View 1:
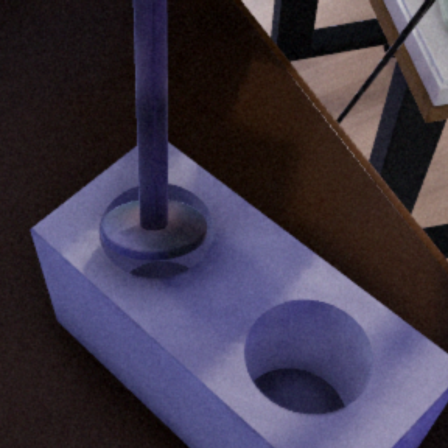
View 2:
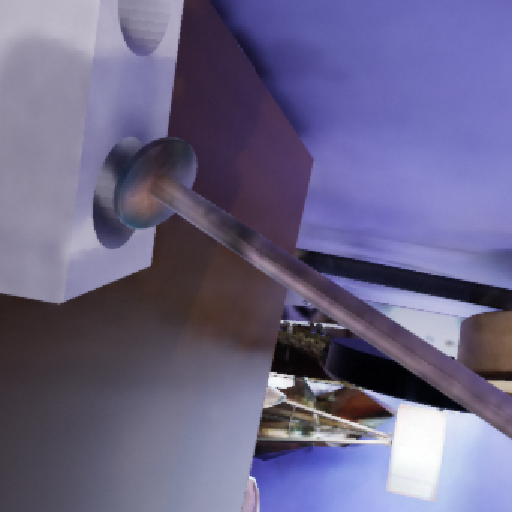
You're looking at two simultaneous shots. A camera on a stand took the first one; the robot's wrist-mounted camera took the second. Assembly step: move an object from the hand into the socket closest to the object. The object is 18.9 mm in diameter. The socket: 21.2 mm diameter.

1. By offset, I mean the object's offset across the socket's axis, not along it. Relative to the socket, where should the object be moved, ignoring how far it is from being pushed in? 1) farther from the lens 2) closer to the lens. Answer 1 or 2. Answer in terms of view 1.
1

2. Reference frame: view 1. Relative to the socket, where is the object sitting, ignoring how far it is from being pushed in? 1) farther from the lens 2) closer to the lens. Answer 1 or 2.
2

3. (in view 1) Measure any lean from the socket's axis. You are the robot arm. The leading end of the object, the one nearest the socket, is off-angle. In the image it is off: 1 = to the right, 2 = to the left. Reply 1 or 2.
2

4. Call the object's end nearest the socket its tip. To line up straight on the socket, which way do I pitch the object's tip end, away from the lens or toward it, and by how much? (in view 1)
Away from the lens, 25°

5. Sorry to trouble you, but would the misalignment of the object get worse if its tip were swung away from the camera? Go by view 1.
No

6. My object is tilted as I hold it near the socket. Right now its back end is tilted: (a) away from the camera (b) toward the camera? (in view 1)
a
